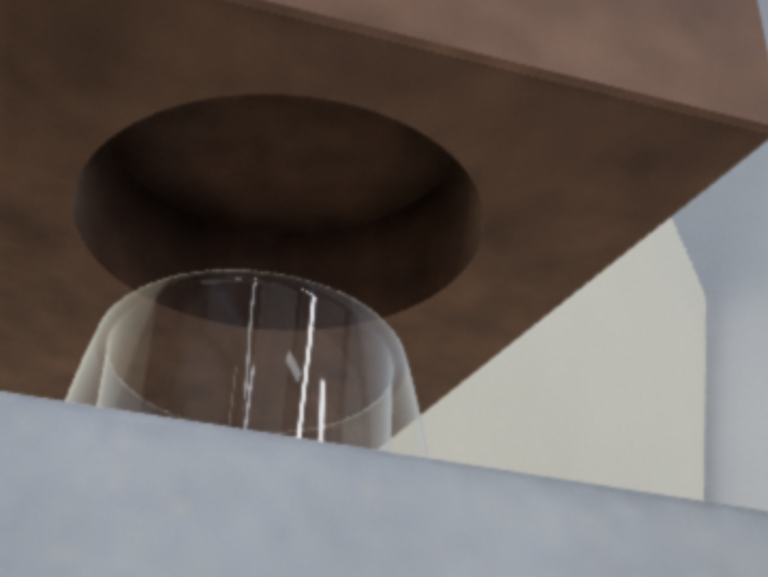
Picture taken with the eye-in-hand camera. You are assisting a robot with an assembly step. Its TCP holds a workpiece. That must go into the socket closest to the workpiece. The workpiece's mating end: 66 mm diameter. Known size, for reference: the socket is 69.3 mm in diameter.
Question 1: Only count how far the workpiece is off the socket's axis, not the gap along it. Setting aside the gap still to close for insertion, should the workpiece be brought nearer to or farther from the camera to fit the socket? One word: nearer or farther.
nearer
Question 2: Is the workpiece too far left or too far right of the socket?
left
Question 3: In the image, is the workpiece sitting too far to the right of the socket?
No
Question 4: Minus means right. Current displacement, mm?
2.5 mm
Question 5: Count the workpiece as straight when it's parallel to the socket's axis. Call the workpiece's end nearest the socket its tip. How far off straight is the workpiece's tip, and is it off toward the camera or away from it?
6°, away from the camera
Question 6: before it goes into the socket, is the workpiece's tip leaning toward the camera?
no
